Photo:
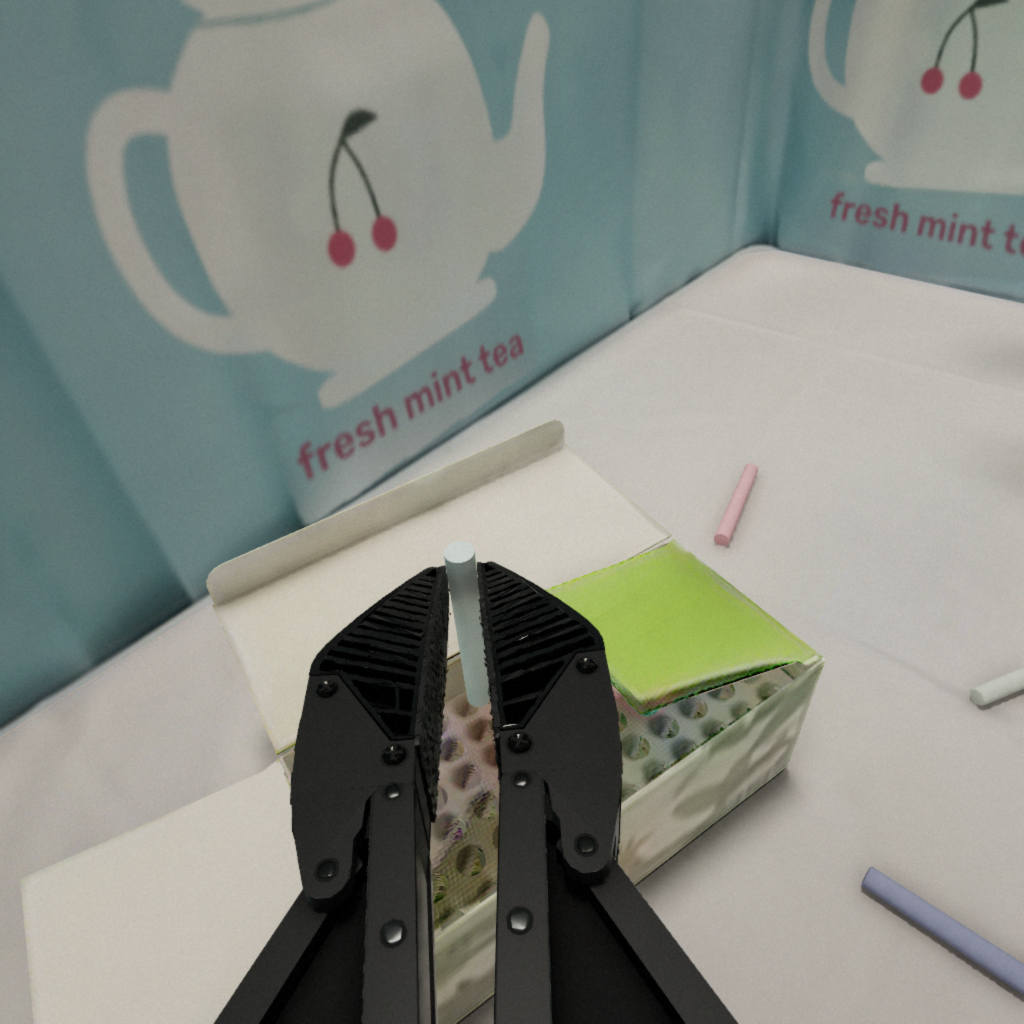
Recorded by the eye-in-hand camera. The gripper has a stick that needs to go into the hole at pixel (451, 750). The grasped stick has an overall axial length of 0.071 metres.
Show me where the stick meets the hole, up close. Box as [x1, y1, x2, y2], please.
[380, 630, 550, 800]
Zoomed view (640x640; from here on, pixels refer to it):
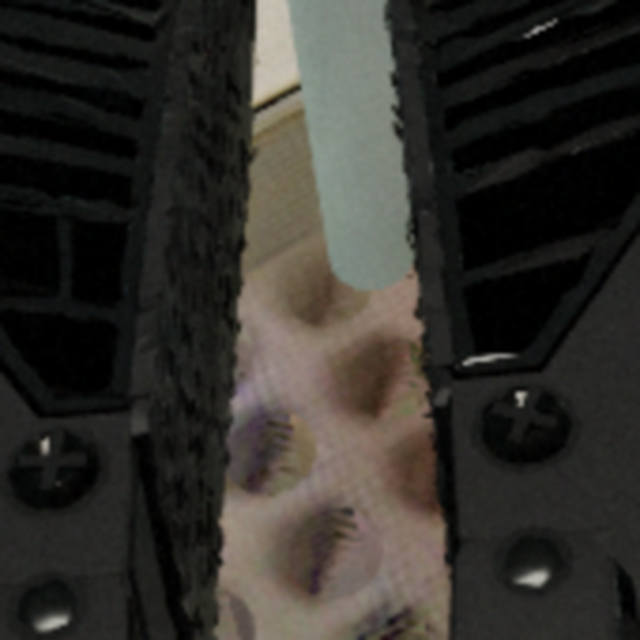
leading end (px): (372, 256)
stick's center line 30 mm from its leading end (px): (344, 50)
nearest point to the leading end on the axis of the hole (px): (238, 320)
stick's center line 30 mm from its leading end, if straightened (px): (334, 49)

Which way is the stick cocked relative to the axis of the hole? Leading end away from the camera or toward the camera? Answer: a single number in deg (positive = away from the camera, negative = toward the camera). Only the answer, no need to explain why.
0.7

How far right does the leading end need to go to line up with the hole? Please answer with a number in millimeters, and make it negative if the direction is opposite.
-13.0

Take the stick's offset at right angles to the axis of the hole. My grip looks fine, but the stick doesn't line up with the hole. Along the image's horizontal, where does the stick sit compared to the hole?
To the right of it.

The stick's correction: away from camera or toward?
Toward the camera.
